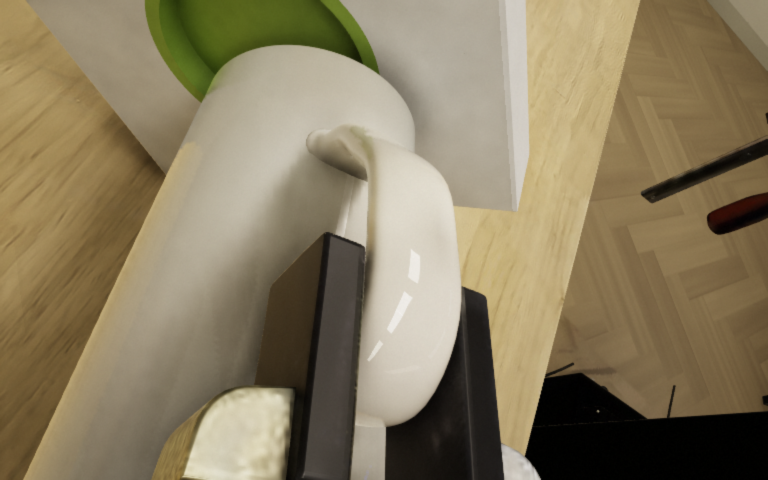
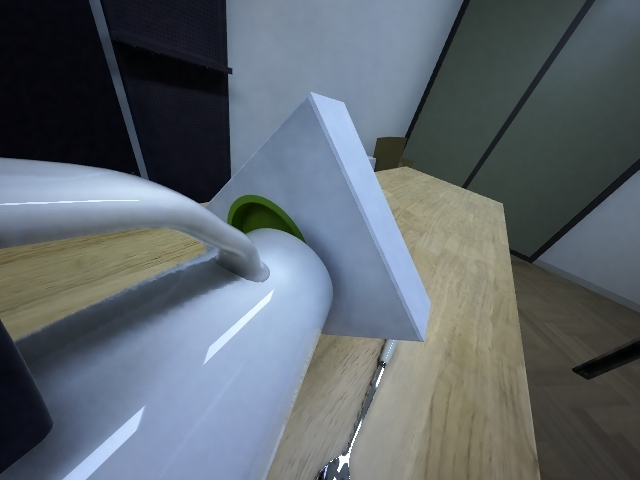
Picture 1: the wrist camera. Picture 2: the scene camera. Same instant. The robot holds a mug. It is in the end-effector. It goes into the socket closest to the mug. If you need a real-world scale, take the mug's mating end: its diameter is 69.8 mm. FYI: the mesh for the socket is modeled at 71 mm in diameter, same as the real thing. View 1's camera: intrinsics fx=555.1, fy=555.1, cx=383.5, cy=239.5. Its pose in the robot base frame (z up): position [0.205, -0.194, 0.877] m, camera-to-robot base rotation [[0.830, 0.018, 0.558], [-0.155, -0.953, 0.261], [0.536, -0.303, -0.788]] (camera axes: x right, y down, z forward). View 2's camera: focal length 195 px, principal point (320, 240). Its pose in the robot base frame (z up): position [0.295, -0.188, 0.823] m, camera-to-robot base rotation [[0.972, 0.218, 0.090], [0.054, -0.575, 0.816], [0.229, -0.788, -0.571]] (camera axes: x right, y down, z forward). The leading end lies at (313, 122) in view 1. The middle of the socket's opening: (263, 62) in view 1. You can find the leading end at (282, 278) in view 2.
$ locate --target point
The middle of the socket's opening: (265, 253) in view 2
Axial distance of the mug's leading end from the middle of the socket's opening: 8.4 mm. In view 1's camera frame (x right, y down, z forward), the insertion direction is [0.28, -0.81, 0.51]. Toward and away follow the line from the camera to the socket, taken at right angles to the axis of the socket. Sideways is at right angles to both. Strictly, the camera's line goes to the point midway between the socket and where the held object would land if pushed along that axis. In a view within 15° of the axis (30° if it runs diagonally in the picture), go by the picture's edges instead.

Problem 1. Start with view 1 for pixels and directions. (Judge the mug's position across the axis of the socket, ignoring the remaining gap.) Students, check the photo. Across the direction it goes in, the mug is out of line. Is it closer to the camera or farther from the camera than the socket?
Farther
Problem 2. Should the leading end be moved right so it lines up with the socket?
no
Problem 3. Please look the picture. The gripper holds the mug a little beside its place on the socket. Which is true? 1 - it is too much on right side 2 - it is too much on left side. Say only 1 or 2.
1
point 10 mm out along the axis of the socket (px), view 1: (250, 83)
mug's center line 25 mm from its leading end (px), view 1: (299, 183)
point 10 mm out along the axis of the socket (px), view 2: (253, 259)
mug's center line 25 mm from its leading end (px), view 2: (255, 306)
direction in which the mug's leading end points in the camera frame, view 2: [0.38, -0.42, 0.82]
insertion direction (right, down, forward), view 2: [0.54, -0.39, 0.75]
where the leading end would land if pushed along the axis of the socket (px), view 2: (290, 271)
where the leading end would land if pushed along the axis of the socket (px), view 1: (322, 105)
